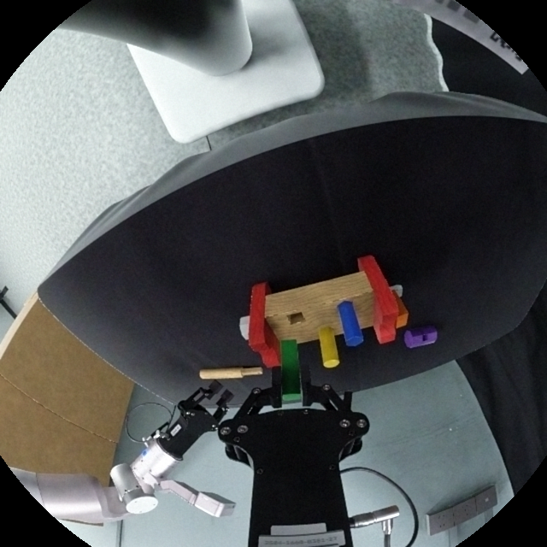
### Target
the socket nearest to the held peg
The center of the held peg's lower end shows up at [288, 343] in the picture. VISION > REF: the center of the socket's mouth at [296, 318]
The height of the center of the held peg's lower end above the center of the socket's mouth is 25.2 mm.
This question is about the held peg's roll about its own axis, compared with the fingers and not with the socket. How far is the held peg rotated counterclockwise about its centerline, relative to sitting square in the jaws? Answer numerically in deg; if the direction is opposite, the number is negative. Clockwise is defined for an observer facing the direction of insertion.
+2

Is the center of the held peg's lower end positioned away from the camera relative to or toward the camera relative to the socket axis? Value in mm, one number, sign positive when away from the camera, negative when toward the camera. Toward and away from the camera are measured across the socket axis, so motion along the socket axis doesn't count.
+6

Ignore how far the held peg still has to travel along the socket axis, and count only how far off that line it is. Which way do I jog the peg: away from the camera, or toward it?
toward

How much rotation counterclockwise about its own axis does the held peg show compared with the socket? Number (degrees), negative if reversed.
-13

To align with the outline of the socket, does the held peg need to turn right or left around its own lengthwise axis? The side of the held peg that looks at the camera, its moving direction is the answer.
left

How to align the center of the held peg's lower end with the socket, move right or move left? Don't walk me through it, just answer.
right

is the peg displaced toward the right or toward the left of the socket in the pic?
toward the left

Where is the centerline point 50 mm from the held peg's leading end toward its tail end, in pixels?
[291, 392]

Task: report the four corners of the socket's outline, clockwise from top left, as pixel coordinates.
[286, 315], [301, 312], [305, 321], [290, 324]

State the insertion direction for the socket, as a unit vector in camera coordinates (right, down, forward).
[0.00, -0.64, 0.77]

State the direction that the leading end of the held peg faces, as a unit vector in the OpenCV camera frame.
[-0.01, -0.64, 0.77]

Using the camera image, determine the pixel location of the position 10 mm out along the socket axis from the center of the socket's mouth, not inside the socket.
[296, 326]

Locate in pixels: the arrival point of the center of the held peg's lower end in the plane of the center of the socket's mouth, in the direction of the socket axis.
[287, 322]

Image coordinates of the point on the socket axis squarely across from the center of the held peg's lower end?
[297, 339]
